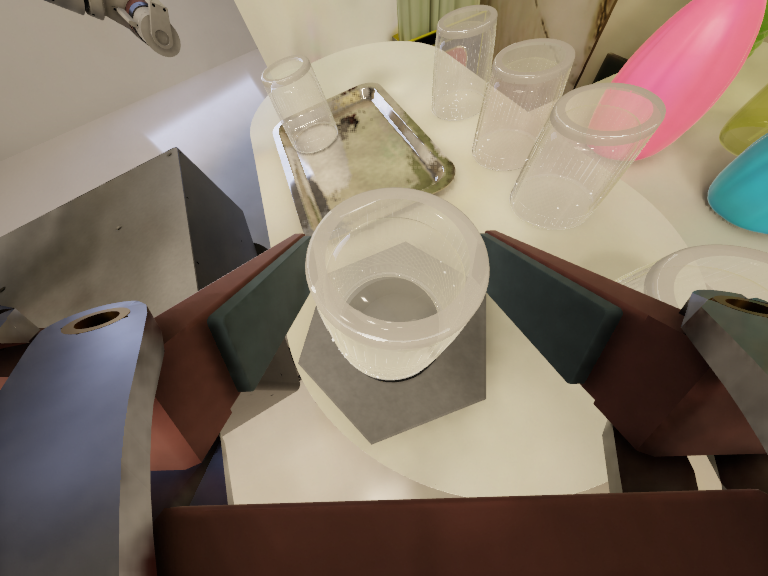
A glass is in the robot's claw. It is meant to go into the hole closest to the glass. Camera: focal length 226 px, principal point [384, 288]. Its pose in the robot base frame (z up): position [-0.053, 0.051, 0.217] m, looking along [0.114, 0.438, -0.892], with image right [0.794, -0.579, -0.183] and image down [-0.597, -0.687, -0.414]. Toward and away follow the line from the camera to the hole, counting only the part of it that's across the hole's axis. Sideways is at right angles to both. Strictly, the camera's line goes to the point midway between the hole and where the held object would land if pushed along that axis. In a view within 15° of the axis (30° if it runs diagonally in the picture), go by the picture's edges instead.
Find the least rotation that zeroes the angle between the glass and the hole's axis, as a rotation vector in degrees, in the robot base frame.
[-7, -9, 0]
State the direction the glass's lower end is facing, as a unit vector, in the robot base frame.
[-0.15, 0.12, -0.98]
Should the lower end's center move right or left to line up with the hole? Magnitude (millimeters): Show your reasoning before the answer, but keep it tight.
Lower end at [389, 321], hole at [391, 325]
Gap along the axis ≈ 9.9 mm
Pushed straight in, it lands at [391, 324]
Its miss has a component of 0.4 px right
Scale that way ≈ 1.28 px/mm
Offset = 0.4 / 1.28 = 0.3 mm
=> left, 0.3 mm
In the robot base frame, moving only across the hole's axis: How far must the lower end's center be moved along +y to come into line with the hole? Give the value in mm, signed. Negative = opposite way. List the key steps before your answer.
Move right ≈ -0.3 mm, along [0.99, -0.14, 0.00]
Move to the far side ≈ -0.1 mm, along [0.14, 0.99, 0.00]
y: -0.3 × -0.14 + -0.1 × 0.99 = -0.1 mm
=> -0.1
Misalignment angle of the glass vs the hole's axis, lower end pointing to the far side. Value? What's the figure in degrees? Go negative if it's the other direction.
6
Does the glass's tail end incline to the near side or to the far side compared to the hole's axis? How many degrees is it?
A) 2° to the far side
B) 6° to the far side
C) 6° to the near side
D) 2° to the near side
C
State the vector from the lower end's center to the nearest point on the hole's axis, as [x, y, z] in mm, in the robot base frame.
[-0.3, -0.1, 0.0]
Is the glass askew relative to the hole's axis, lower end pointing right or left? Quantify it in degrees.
left, 9°
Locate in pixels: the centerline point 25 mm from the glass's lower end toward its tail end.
[390, 310]
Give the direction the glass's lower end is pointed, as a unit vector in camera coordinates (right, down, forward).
[-0.01, 0.41, 0.91]
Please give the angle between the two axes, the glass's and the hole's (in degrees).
11°
